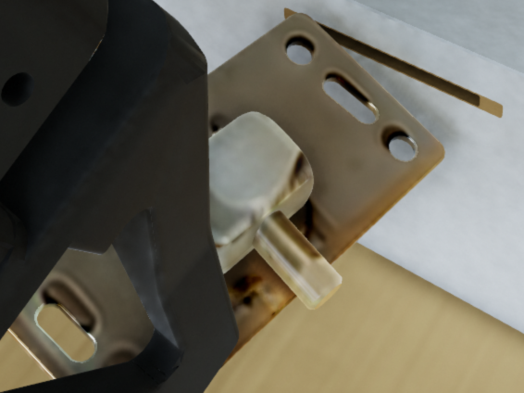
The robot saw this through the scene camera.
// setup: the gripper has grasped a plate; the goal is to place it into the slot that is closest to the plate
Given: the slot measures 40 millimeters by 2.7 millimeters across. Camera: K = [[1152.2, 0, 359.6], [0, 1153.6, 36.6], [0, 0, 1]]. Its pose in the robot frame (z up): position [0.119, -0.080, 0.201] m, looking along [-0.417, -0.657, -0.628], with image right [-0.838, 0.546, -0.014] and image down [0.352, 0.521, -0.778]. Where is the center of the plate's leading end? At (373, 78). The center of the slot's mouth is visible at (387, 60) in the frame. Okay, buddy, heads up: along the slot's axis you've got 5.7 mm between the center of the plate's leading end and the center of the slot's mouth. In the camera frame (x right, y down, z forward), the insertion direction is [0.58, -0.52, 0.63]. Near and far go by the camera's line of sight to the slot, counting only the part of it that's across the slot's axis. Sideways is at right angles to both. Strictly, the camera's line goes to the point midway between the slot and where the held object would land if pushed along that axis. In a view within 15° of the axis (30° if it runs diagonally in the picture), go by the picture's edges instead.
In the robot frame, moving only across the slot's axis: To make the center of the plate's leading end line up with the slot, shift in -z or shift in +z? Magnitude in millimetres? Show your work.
Move down in the image ≈ -0.7 mm, along [-0.30, 0.77, -0.56]
Move away from the camera ≈ 0.4 mm, along [0.20, -0.52, -0.83]
z: -0.7 × -0.56 + 0.4 × -0.83 = 0.1 mm
Answer: +z, 0.1 mm
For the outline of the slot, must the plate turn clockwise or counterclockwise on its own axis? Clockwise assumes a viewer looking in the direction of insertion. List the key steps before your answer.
Across its leading end, its midline runs from (301, 10) to (449, 148)
Matched to the slot, that would run from (298, 36) to (456, 124)
So it's rolled about 22° clockwise
Answer: counterclockwise
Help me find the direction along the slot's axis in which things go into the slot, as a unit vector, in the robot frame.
[-0.93, -0.36, 0.00]
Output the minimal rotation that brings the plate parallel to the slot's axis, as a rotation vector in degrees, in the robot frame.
[0, -1, 5]
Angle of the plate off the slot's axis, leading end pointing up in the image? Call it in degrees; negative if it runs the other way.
-3
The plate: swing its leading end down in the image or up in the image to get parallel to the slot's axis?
up
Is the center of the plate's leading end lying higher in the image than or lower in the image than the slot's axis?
lower
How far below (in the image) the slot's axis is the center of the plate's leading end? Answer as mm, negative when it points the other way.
0.7
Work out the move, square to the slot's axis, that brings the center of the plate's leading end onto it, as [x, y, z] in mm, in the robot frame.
[0.3, -0.8, 0.0]
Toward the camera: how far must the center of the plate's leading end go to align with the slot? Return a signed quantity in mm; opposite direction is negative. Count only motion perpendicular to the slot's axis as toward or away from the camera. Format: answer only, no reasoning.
-0.4
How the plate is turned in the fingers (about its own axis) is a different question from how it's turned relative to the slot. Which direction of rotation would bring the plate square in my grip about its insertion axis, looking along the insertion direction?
Counterclockwise
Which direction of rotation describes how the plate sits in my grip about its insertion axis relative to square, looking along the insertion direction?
Clockwise
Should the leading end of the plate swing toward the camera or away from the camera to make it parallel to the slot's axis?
away
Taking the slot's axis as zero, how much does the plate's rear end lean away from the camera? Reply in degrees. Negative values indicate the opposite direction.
4
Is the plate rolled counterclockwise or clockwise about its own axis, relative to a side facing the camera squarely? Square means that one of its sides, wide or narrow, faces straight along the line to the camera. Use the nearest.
counterclockwise
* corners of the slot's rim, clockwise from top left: (302, 16), (480, 96), (479, 107), (303, 27)
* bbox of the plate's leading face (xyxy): [300, 8, 450, 151]
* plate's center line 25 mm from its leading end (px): (280, 155)
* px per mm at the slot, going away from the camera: 3.4
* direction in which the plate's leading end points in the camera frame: [0.65, -0.50, 0.57]
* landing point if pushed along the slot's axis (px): (391, 61)
